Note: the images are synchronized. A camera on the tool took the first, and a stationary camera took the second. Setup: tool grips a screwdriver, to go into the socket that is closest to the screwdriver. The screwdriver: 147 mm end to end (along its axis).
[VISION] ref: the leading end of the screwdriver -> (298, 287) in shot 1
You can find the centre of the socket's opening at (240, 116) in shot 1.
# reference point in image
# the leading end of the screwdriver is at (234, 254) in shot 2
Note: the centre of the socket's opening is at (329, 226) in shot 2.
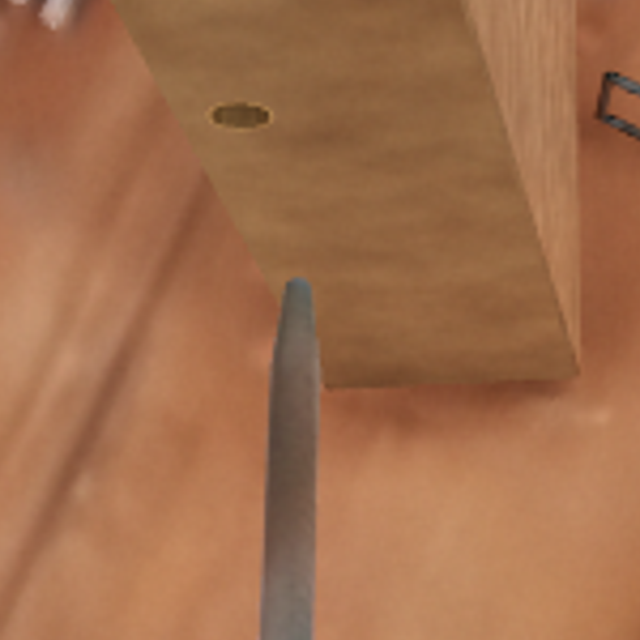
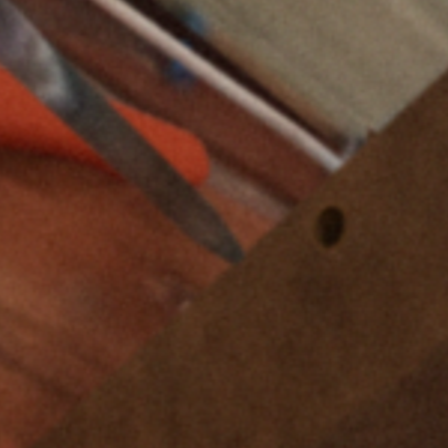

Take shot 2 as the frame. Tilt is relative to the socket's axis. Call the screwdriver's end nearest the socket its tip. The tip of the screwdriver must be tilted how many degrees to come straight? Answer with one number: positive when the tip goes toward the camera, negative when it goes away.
+19°
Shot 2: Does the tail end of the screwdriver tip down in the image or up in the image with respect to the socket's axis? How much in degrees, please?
14° up
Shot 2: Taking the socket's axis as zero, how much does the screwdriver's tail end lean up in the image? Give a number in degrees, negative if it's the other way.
14
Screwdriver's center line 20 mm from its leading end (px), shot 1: (293, 456)
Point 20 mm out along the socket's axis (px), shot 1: (235, 328)
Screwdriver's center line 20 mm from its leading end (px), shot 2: (165, 189)
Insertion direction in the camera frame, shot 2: [0.71, 0.11, 0.70]
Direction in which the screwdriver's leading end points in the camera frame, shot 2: [0.38, 0.25, 0.89]
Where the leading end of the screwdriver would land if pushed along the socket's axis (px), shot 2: (319, 276)
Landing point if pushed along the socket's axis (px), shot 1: (300, 132)
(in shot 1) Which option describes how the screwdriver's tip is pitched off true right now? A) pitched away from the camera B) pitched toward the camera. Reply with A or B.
A
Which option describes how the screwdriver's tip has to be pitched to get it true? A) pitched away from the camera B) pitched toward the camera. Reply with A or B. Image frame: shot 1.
B
